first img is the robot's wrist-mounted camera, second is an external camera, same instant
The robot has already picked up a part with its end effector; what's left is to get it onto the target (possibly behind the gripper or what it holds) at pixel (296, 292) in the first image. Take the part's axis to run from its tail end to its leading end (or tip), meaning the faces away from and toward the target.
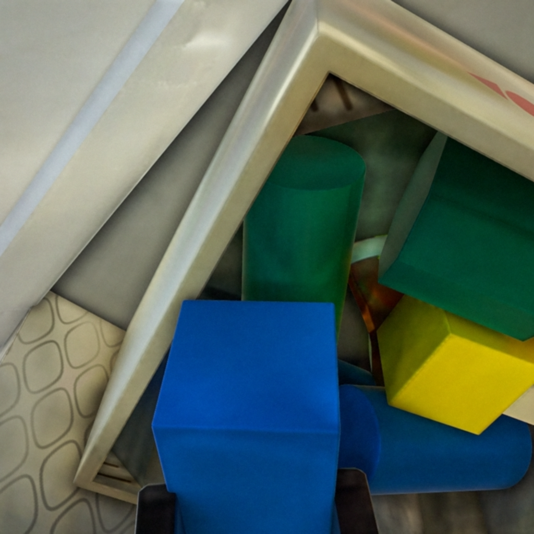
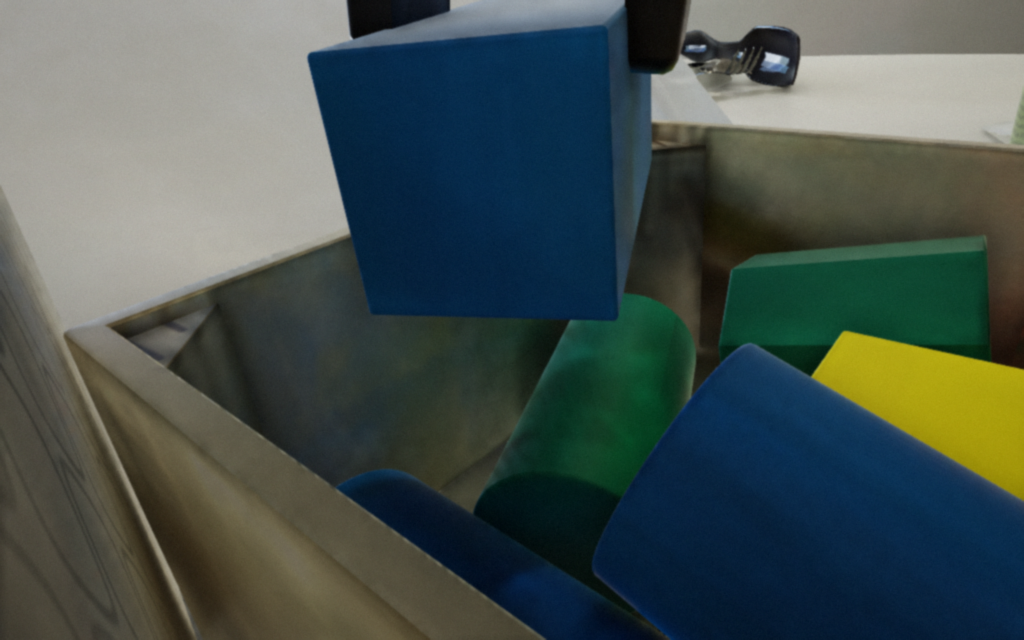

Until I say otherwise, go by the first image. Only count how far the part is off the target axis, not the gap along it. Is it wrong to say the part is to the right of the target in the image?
Yes
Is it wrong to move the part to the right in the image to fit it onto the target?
No
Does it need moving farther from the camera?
No.
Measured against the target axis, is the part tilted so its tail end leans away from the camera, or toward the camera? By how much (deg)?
Away, 2.1°
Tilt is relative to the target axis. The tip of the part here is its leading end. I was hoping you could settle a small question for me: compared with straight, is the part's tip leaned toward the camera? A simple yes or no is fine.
Yes
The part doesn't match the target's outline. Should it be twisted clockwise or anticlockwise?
clockwise
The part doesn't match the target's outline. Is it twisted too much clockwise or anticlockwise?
anticlockwise
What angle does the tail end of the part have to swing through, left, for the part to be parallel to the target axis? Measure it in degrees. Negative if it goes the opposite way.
-0.8
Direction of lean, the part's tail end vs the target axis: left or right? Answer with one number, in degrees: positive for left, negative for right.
0.8
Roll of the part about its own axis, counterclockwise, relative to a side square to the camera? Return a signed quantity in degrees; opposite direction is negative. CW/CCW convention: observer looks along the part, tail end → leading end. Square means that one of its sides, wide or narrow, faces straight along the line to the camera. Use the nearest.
4.6
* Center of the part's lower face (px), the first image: (262, 397)
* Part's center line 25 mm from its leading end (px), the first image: (254, 504)
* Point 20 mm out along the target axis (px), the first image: (296, 349)
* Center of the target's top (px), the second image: (600, 363)
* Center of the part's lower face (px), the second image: (540, 222)
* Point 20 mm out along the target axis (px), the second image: (597, 257)
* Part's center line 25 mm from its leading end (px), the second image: (523, 42)
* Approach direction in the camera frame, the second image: [0.09, 0.89, 0.46]
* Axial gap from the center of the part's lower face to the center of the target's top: 28 mm
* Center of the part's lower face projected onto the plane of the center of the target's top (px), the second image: (551, 382)
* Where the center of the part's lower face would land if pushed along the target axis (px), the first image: (268, 312)
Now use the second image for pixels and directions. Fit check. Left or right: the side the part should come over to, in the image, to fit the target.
Right
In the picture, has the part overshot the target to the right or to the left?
It has overshot to the left.
